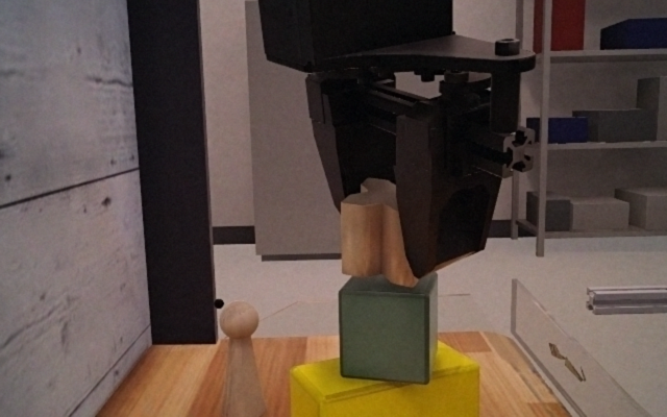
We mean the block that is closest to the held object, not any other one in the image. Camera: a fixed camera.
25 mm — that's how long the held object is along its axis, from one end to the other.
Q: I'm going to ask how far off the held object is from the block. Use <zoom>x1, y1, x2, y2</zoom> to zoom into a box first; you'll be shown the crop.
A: <zoom>250, 140, 430, 320</zoom>
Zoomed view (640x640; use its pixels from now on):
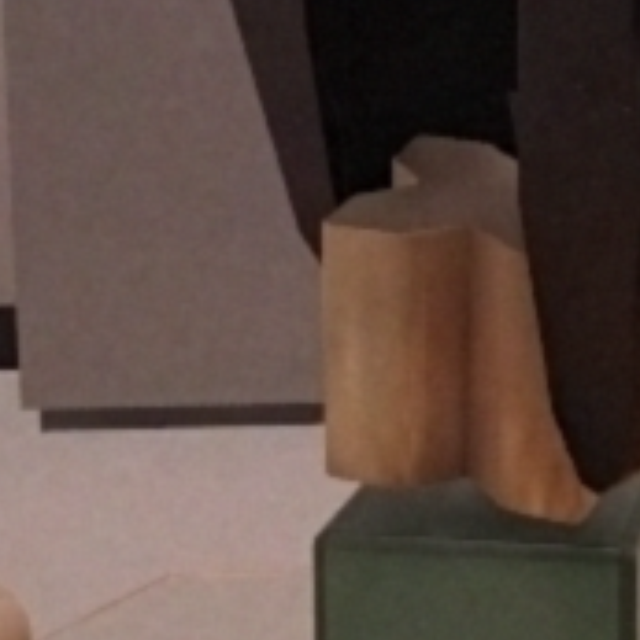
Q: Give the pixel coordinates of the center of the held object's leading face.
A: (493, 441)
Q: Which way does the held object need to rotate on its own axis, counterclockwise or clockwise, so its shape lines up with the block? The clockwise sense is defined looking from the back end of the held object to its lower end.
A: counterclockwise
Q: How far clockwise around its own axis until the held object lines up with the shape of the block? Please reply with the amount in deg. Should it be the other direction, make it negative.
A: -9
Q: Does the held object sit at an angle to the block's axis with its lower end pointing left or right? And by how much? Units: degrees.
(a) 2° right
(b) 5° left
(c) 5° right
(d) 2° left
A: d
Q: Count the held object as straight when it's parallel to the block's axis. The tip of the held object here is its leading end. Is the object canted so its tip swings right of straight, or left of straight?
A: Left
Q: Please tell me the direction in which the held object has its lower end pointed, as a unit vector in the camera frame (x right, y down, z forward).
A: [0.02, 0.92, 0.39]
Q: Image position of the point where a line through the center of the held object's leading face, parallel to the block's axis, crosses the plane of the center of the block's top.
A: (494, 496)
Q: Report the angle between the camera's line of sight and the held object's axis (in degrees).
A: 62
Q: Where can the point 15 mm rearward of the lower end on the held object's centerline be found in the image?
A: (497, 295)
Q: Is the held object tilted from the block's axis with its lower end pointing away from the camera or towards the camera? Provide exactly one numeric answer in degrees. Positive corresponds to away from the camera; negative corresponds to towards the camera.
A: +14
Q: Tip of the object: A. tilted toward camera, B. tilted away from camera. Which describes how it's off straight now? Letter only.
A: B
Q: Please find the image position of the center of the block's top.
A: (497, 496)
